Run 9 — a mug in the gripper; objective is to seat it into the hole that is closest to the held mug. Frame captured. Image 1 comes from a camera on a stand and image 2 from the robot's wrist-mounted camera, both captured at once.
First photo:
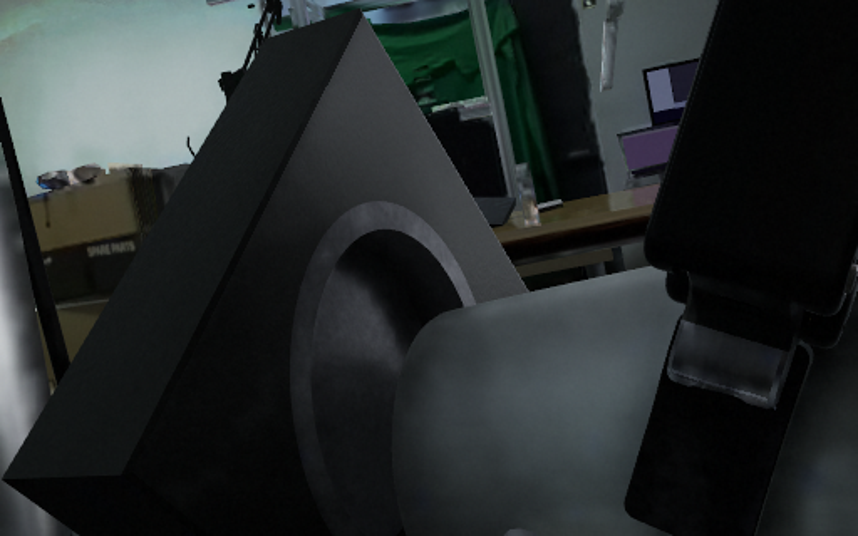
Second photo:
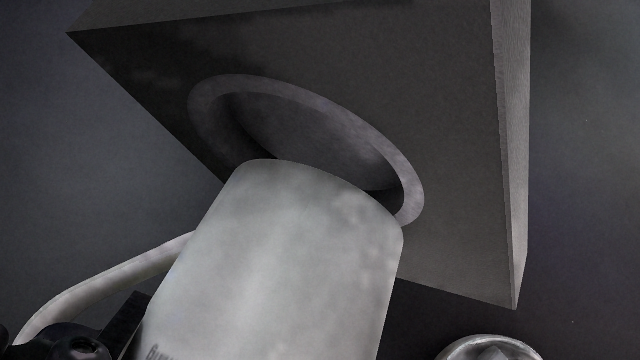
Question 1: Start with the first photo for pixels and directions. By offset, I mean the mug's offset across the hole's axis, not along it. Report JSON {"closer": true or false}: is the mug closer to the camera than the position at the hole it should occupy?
{"closer": false}
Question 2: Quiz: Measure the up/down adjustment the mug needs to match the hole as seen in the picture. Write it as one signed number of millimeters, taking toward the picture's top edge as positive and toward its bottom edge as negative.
+17 mm
